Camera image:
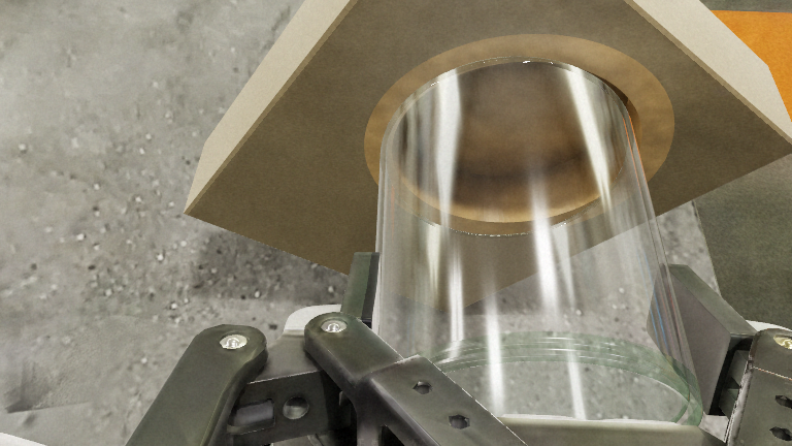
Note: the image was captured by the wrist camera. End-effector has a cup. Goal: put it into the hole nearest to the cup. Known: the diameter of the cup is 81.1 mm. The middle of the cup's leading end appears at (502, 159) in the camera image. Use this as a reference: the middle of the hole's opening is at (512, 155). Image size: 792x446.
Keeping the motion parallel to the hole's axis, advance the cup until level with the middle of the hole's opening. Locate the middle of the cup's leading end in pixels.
(502, 146)
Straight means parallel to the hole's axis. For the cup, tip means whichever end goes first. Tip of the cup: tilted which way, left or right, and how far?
2° to the left
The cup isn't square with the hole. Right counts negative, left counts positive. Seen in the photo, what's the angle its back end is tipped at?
-2°
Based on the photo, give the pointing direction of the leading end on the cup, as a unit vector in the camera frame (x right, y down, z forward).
[0.05, -0.77, 0.63]
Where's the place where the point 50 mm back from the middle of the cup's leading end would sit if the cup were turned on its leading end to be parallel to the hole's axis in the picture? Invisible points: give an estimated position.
(510, 295)
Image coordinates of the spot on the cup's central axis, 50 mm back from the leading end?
(515, 286)
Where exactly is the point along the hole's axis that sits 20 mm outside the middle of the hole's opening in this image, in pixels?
(516, 203)
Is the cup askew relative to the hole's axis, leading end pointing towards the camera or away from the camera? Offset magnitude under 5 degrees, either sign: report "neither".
Away
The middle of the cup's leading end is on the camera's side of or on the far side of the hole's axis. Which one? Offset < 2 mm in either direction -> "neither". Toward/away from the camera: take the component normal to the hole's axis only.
Camera's side
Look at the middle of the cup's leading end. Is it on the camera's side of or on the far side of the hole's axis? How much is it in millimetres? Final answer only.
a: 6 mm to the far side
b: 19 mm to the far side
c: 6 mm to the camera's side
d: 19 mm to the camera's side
c
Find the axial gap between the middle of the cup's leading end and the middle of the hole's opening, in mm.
6 mm
